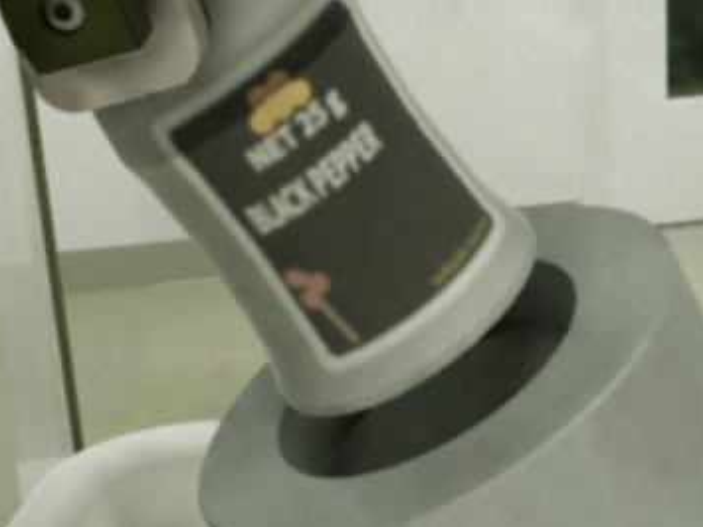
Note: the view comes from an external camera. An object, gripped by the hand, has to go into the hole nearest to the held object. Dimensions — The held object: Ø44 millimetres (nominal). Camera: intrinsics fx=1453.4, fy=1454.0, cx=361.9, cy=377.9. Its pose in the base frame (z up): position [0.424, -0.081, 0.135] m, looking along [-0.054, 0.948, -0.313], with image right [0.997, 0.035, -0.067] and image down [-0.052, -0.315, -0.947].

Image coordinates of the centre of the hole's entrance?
(422, 362)
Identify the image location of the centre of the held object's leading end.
(409, 314)
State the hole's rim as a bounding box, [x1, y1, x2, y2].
[277, 259, 576, 477]
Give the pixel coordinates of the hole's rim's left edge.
(279, 450)
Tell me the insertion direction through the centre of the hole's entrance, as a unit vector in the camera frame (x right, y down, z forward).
[0.49, 0.76, 0.42]
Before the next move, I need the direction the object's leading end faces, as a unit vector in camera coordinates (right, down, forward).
[0.55, 0.72, 0.42]
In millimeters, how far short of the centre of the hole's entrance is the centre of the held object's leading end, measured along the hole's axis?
4 mm
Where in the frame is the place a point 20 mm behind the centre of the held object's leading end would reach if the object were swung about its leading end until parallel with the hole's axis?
(341, 204)
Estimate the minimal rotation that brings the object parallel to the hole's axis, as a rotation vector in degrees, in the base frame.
[-1, 4, 0]
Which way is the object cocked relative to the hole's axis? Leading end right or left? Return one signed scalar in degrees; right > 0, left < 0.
4
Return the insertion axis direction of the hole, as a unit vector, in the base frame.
[0.43, 0.18, -0.89]
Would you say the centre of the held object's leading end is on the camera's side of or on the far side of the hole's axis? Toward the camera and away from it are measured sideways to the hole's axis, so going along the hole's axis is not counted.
Far side
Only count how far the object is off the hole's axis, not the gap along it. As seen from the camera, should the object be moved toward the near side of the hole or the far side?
near
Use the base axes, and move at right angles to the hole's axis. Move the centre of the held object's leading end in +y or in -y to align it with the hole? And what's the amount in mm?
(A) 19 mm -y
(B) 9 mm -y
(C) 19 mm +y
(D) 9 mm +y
B
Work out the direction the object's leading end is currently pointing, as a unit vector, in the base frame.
[0.49, 0.19, -0.85]
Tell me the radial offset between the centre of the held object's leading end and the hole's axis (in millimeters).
9 mm
